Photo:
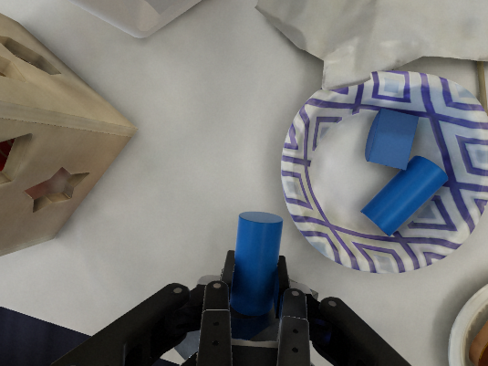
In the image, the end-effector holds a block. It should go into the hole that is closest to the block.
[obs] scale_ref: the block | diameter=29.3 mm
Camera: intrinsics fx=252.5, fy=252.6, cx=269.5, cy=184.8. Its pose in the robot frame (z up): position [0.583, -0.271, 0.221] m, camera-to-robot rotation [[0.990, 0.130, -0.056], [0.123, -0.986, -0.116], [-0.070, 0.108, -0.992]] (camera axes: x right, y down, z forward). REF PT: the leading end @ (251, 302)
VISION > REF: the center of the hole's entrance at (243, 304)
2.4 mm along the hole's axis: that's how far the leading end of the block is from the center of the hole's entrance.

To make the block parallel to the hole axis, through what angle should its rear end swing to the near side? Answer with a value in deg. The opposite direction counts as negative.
0
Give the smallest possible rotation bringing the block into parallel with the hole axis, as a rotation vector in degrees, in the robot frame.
[0, 0, -1]
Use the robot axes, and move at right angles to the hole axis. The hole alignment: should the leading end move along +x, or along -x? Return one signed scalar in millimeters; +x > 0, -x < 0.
-5.6
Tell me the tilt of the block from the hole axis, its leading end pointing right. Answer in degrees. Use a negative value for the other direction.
1
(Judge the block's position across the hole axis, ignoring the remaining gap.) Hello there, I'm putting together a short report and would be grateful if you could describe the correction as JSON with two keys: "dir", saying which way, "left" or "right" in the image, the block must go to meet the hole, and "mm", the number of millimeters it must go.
{"dir": "left", "mm": 5.6}
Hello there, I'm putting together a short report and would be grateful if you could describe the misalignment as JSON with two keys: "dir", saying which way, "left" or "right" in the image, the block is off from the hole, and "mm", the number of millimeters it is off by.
{"dir": "right", "mm": 5.6}
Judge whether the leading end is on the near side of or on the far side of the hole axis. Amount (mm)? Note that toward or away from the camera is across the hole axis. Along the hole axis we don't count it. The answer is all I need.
0.4 mm to the near side
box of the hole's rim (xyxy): [220, 292, 264, 318]
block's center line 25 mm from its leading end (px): (255, 267)
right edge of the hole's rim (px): (265, 306)
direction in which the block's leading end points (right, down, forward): [-0.11, 0.99, 0.12]
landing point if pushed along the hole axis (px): (251, 305)
